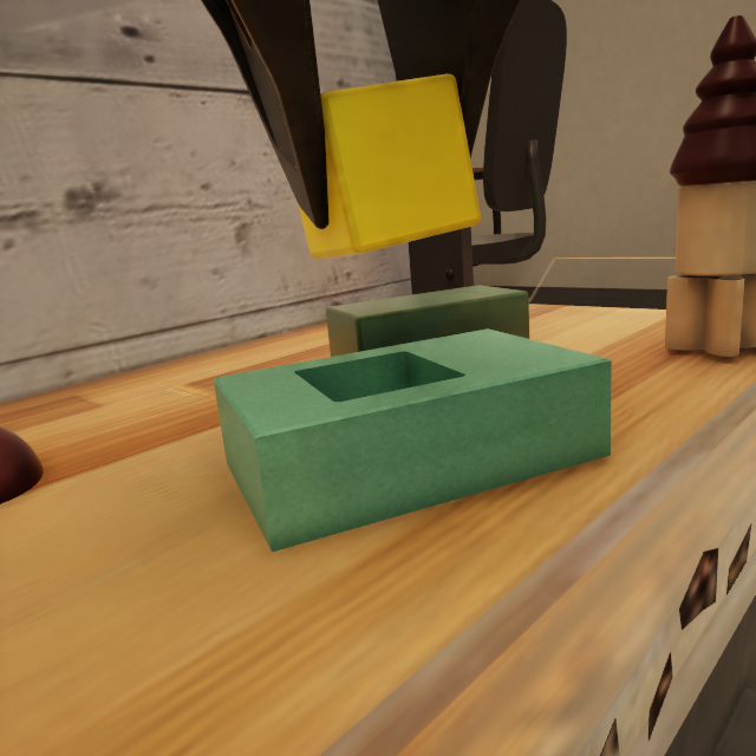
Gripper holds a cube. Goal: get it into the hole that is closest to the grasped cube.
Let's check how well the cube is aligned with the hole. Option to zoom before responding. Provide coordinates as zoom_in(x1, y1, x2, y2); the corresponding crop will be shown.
zoom_in(220, 60, 630, 470)
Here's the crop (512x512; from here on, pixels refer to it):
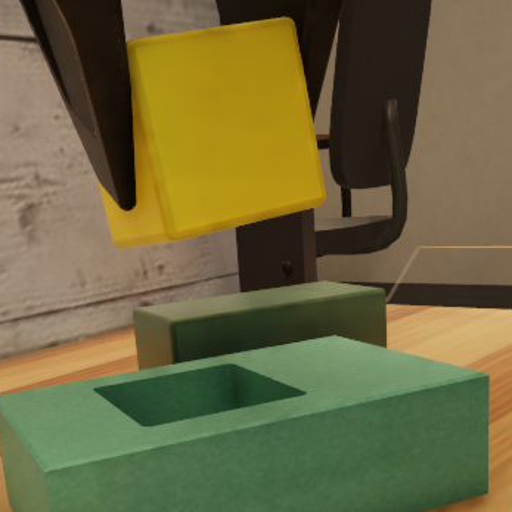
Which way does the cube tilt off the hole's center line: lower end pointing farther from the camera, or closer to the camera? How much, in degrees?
closer, 1°
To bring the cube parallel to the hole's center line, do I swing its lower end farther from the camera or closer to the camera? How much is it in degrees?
farther, 1°
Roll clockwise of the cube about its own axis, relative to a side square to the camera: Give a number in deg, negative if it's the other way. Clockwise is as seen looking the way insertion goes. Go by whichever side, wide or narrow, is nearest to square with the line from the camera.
-24
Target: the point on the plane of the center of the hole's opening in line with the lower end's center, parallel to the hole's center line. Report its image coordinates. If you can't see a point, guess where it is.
(228, 391)
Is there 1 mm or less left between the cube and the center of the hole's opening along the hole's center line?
no
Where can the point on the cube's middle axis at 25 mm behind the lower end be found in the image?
(182, 78)
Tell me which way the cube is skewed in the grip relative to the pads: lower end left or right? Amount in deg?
0°
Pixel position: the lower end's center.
(215, 228)
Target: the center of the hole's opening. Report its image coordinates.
(194, 391)
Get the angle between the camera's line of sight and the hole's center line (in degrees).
75°
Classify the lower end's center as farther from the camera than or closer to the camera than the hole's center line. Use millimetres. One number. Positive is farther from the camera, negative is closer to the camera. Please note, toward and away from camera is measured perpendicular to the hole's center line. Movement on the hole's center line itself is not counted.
-2.7
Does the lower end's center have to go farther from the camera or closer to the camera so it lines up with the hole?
farther
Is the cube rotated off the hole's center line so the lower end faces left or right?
right
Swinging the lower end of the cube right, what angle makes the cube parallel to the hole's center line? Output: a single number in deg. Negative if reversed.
-8
